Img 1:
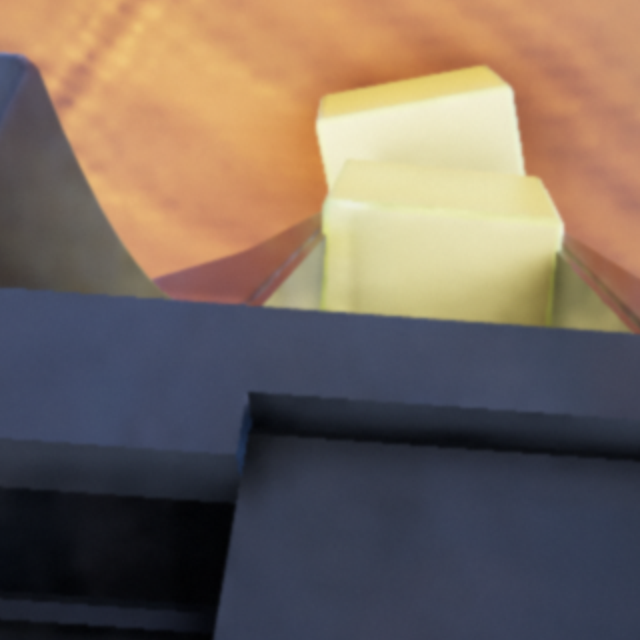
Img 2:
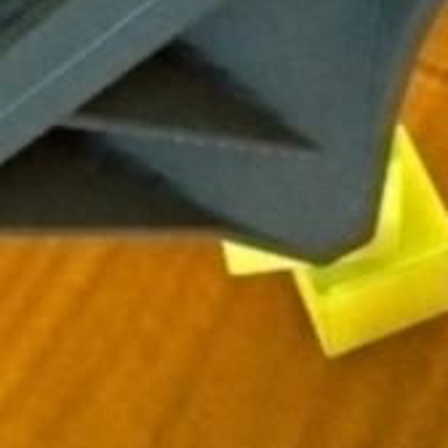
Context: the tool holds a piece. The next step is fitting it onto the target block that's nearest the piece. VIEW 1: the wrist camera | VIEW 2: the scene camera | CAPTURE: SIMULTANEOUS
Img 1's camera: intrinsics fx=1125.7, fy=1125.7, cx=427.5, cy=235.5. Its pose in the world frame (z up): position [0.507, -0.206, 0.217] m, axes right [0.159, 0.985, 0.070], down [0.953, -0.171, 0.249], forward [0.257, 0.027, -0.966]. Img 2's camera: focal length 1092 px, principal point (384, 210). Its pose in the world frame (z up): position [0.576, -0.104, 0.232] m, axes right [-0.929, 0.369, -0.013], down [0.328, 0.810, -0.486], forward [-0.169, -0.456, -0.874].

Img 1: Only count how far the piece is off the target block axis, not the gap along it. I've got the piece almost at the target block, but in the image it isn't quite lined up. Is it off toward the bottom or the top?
bottom

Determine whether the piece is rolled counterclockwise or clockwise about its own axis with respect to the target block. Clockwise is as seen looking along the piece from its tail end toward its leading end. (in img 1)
clockwise

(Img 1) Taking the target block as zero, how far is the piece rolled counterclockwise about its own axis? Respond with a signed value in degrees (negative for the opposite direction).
-14.9

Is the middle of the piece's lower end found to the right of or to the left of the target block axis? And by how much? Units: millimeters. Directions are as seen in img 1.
0.1 mm right

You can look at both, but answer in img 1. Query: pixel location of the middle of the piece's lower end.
(434, 268)

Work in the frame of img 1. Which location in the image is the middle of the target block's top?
(430, 196)

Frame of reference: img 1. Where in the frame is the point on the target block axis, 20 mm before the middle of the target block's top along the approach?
(440, 228)

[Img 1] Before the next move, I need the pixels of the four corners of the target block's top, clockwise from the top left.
(312, 120), (512, 82), (541, 268), (351, 305)

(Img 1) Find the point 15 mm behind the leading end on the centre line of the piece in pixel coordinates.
(434, 298)

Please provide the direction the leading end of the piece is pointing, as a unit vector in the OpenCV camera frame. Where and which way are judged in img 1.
[0.00, -0.23, 0.97]

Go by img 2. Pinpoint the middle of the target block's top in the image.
(362, 206)

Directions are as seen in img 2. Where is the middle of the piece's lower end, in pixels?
(310, 199)

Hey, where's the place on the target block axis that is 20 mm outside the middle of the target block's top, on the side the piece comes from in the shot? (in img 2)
(358, 149)

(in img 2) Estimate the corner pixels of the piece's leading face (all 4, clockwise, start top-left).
(221, 147), (383, 128), (405, 256), (229, 277)

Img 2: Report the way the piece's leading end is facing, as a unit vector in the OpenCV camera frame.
[0.01, 0.55, 0.83]

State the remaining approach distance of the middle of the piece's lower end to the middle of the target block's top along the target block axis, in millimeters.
6.4 mm

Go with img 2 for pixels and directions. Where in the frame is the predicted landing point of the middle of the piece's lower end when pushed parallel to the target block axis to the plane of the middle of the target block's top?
(312, 216)

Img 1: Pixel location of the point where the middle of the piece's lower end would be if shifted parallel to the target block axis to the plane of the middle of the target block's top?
(431, 257)
